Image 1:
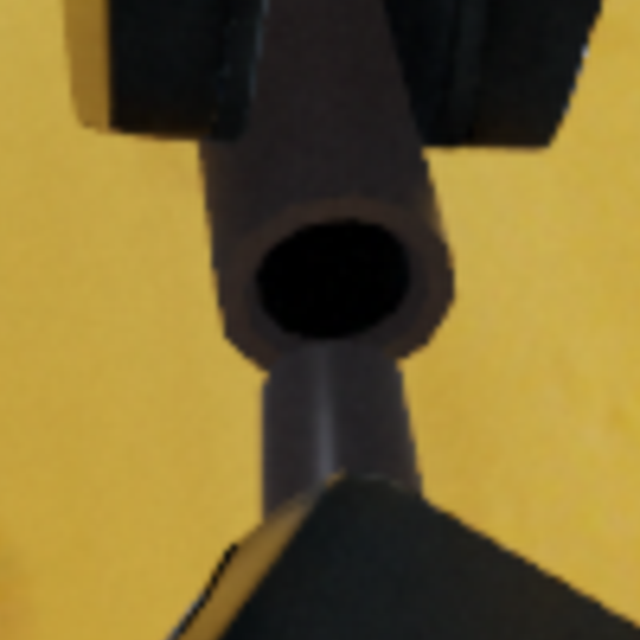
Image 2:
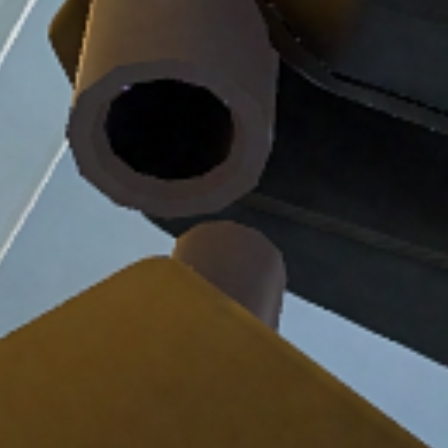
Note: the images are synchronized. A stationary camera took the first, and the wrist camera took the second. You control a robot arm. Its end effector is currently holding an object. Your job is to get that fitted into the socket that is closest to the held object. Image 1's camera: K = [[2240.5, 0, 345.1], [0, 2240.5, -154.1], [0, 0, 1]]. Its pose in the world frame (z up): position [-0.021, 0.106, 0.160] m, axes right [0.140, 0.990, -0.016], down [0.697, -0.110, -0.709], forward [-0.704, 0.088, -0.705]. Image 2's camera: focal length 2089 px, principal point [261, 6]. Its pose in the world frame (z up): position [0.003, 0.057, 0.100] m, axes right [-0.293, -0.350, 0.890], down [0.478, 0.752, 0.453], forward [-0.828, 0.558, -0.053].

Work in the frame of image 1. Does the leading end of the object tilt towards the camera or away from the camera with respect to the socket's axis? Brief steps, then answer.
If it were straight, the object would be seen about 44° from end-on
It's seen about 52° from end-on
Its rear end leans 52 - 44 = 8° away from the camera, so its leading end points towards the camera
Answer: towards

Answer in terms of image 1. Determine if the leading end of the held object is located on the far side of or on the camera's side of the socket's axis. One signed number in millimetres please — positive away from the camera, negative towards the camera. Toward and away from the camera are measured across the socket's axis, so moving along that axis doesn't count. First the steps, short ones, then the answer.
Image 1: leading end at [332, 388], socket at [337, 291]
Image 2: leading end at [227, 269], socket at [168, 140]
Let g be the gap along the axis, d the offset away from image 1's camera, and s the offset to the right in image 1
s ≈ -0.7 mm
In image 1 it looks 2.9 mm out along the axis: 0.66 g + 0.75 d = 2.9
In image 2 it looks 3.0 mm across the axis (right is positive): -0.99 d - 0.16 s = 3.0
Solving: g = 7.7 mm, d = -2.9 mm
Answer: -2.9

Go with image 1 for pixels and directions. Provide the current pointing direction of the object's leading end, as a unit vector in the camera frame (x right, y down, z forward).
[-0.08, -0.61, 0.79]

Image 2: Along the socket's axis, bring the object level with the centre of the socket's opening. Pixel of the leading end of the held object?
[239, 146]

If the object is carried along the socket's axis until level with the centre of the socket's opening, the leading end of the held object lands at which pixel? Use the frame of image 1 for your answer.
[309, 230]

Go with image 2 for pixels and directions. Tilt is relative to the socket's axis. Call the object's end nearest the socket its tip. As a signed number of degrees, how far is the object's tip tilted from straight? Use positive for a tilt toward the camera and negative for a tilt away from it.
-4°

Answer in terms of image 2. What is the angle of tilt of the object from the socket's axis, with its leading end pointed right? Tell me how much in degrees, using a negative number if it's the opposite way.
7
